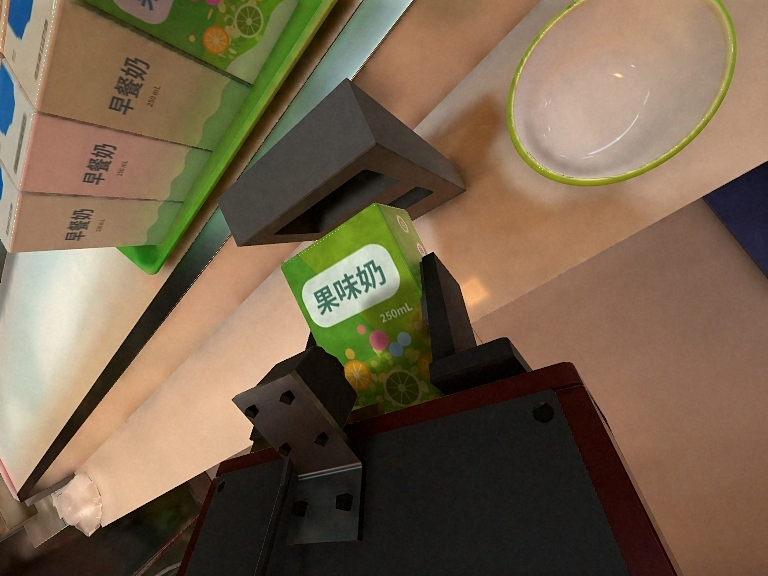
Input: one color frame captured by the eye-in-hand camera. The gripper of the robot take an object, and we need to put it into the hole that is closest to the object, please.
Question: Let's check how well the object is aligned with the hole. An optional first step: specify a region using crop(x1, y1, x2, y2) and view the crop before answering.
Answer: crop(120, 80, 550, 510)
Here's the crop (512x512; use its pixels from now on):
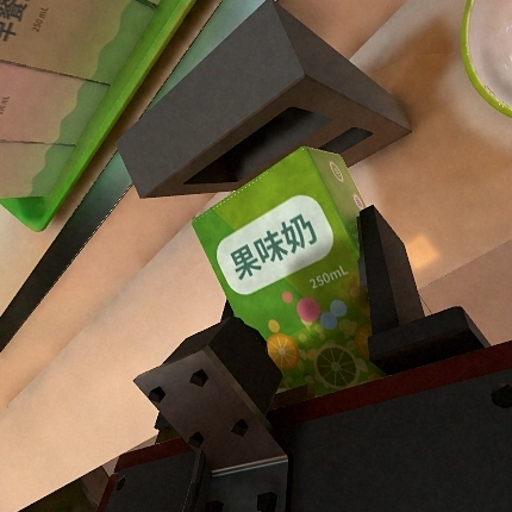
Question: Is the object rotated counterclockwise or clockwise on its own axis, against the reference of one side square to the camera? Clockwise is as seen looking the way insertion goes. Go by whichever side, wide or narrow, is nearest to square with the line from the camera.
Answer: Counterclockwise
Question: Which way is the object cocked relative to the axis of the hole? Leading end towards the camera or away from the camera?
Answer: Away
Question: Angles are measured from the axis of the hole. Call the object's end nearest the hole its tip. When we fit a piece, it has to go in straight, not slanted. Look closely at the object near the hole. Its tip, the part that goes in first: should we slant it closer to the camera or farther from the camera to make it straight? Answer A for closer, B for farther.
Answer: A
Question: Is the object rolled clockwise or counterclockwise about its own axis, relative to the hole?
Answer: Clockwise
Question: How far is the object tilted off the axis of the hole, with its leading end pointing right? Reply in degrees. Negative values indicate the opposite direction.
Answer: -2
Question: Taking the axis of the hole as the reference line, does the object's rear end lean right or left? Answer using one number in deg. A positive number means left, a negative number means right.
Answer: -2
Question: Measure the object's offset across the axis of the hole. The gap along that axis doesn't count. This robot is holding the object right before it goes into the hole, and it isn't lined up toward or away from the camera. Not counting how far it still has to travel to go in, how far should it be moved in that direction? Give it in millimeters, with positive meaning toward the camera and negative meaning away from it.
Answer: -5 mm
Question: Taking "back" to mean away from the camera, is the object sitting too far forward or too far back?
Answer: too far forward
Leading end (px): (266, 185)
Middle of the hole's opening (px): (259, 151)
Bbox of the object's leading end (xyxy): [188, 143, 340, 221]
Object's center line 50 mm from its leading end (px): (314, 283)
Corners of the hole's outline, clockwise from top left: (180, 185), (292, 104), (334, 119), (237, 182)
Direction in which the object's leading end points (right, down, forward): [-0.44, -0.90, 0.03]
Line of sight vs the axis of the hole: 73°
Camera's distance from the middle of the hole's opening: 17.6 cm
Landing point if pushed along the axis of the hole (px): (251, 151)
